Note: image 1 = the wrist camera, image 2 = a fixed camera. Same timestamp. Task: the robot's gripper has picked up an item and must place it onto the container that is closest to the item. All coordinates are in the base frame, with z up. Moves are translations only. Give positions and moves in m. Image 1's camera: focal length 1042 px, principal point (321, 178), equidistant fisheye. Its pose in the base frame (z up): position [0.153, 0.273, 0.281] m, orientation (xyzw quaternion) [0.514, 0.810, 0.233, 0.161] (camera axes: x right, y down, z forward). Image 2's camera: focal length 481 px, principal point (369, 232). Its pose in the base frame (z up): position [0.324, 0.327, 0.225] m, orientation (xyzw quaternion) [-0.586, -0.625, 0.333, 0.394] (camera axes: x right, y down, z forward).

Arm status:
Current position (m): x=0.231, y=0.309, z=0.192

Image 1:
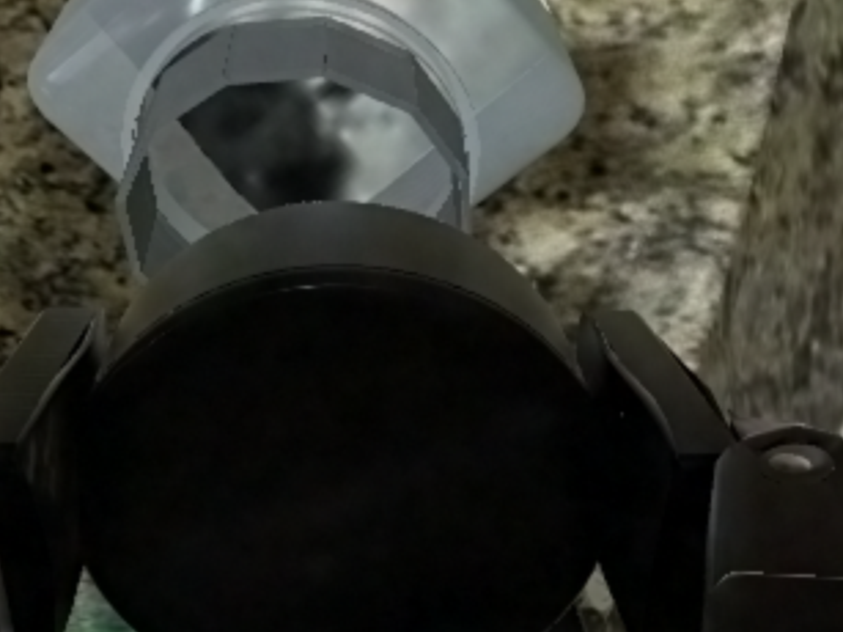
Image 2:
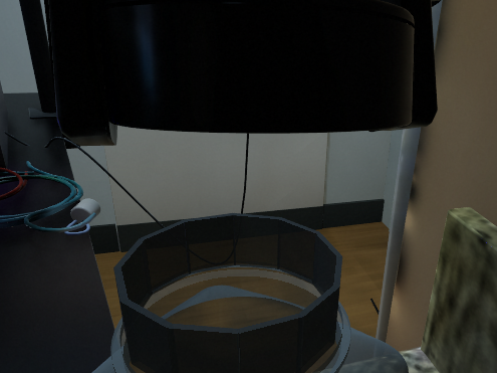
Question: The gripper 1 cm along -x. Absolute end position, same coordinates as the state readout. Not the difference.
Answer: x=0.221, y=0.309, z=0.192

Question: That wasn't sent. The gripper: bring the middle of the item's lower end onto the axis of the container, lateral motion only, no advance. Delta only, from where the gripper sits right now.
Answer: x=0.000, y=-0.007, z=0.000
